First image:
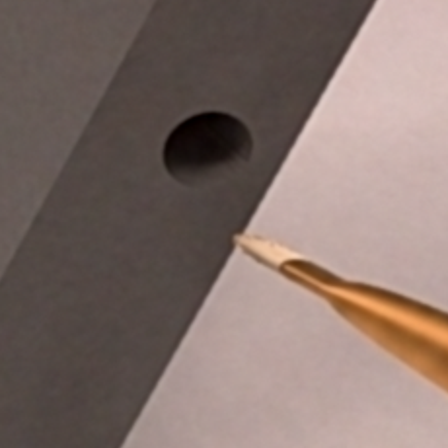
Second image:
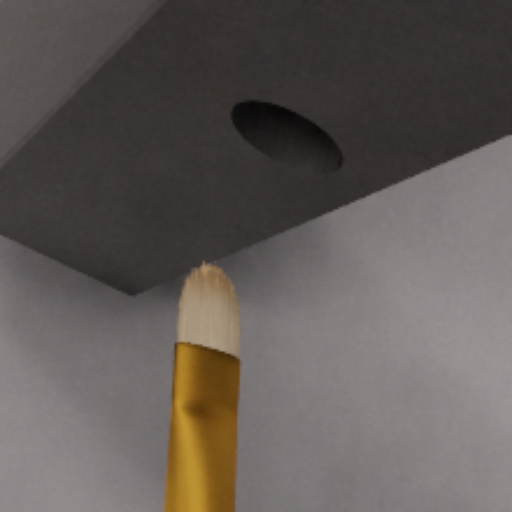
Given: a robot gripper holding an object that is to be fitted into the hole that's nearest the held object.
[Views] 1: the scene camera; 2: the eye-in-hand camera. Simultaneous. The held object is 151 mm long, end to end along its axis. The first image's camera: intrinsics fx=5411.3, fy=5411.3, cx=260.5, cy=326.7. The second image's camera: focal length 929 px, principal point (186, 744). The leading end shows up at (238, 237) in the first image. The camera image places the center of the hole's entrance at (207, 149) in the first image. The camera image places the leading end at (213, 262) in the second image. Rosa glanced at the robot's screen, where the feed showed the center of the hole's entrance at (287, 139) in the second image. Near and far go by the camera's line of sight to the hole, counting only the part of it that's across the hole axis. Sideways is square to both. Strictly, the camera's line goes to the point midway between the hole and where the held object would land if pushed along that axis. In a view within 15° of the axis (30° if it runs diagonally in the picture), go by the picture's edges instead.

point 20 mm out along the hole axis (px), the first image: (325, 258)
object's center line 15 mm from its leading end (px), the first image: (353, 299)
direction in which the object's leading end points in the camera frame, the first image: [-0.72, -0.40, 0.56]
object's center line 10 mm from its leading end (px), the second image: (208, 371)
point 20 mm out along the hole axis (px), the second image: (228, 362)
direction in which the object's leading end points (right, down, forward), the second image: [0.05, -1.00, -0.05]
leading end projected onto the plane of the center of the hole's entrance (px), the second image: (246, 138)
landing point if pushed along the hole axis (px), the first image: (173, 176)

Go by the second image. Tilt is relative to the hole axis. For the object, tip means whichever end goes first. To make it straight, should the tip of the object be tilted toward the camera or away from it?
The tip should be tilted 5° toward the camera.

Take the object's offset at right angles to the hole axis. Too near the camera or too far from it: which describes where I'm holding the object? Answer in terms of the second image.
Too far from it.

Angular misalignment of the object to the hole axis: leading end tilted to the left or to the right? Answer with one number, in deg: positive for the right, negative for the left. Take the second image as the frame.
-12

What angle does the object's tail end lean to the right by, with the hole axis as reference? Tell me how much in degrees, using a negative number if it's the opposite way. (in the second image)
12

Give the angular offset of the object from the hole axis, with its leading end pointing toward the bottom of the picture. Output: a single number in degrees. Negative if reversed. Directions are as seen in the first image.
12

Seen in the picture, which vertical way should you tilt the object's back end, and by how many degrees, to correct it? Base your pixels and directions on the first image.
Down, 12°

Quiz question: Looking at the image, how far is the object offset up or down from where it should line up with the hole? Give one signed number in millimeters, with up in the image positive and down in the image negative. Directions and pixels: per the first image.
-4 mm

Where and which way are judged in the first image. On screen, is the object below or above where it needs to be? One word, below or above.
below
